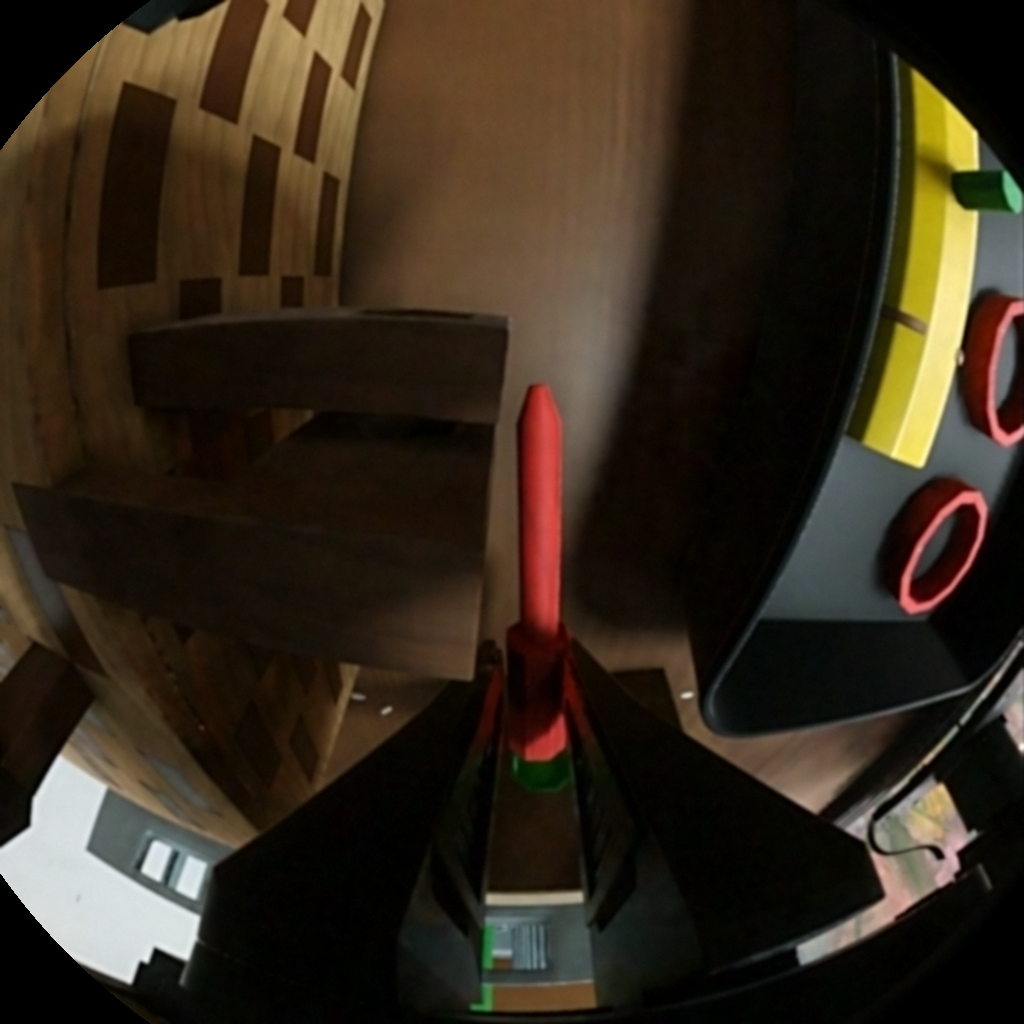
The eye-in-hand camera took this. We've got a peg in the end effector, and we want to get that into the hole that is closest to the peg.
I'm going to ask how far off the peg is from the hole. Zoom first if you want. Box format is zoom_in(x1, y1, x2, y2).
zoom_in(450, 570, 690, 810)
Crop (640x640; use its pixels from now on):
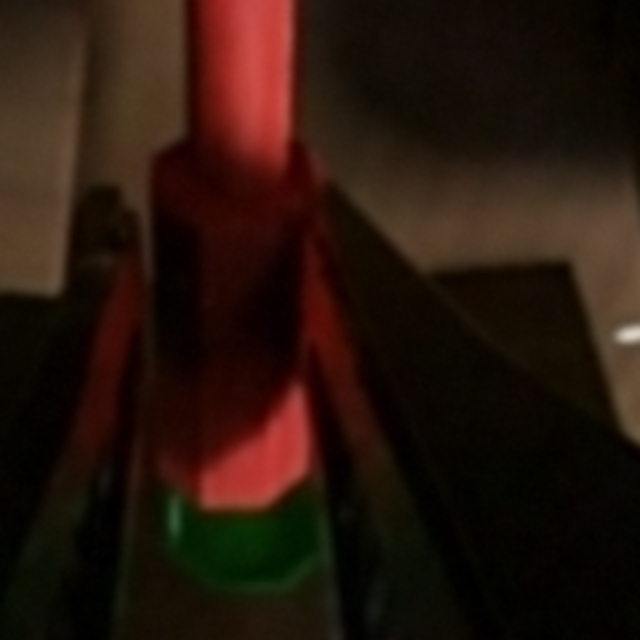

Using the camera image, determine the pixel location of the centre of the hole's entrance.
[249, 517]

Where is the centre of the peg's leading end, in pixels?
[231, 457]

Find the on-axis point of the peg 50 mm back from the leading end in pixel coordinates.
[236, 13]

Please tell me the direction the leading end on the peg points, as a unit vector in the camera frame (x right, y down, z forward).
[0.02, 0.95, 0.32]

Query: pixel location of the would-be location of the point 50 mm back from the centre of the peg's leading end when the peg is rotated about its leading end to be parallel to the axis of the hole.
[238, 78]

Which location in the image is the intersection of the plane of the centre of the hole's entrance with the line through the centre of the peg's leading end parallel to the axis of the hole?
[229, 518]

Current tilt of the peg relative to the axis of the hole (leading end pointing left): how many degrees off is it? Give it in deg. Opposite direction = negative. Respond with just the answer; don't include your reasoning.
0

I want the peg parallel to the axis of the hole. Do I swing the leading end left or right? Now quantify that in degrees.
0 deg

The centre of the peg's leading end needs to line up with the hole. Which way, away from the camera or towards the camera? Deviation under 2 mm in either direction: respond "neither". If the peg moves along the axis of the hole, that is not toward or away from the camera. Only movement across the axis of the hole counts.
neither

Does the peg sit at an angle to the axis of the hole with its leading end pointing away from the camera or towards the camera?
towards

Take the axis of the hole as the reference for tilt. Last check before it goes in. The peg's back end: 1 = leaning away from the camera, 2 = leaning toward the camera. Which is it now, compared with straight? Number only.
1

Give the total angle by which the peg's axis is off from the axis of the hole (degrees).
10 deg
